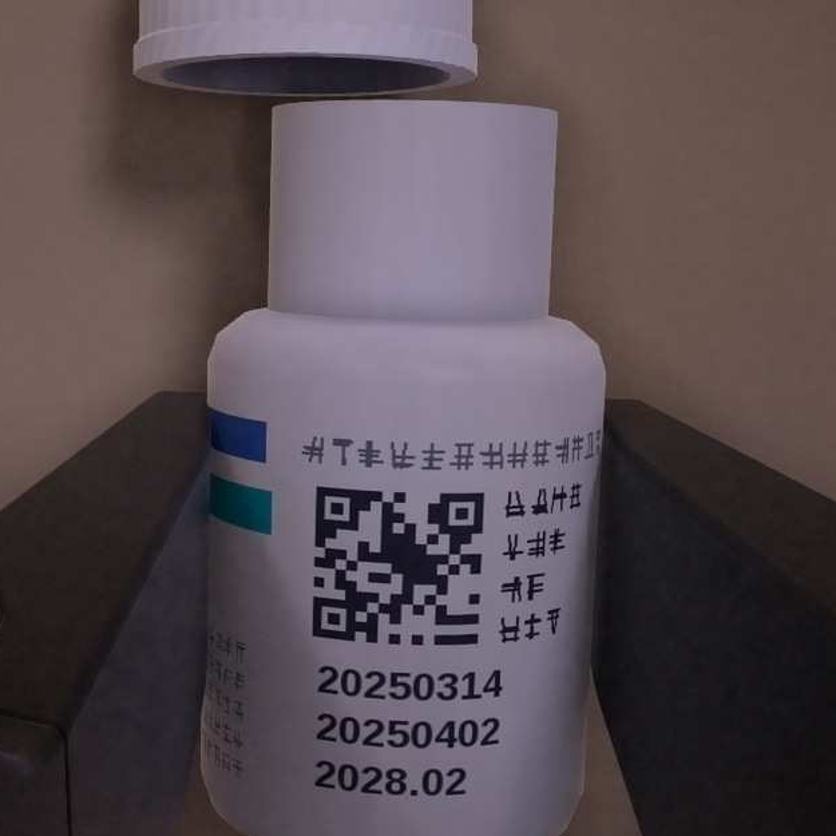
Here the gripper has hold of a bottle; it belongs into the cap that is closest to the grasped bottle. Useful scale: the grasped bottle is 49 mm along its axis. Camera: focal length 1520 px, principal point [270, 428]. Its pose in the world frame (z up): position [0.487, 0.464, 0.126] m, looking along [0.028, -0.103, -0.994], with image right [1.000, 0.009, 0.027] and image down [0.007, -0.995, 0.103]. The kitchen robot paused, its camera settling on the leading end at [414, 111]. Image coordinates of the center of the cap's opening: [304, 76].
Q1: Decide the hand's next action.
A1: Shift the bottle 7.6 mm left and 8.4 mm away from the camera. Then slide it straight in.
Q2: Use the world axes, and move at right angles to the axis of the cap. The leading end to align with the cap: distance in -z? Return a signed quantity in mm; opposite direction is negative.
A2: 9.0
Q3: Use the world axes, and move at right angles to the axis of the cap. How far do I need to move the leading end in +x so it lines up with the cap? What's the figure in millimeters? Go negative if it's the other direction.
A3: -6.9
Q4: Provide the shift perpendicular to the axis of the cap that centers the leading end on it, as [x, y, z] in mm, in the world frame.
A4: [-6.9, 0.0, -9.0]
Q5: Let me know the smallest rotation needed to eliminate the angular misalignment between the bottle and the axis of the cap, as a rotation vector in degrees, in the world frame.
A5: [-2, 0, 1]
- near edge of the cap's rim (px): [299, 56]
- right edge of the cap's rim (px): [451, 77]
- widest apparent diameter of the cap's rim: 292 px
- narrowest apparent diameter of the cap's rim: 37 px
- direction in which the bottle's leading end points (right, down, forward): [0.02, -0.99, -0.14]
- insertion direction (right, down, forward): [0.01, -0.99, -0.10]
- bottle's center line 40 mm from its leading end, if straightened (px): [403, 694]
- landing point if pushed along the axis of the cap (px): [415, 61]
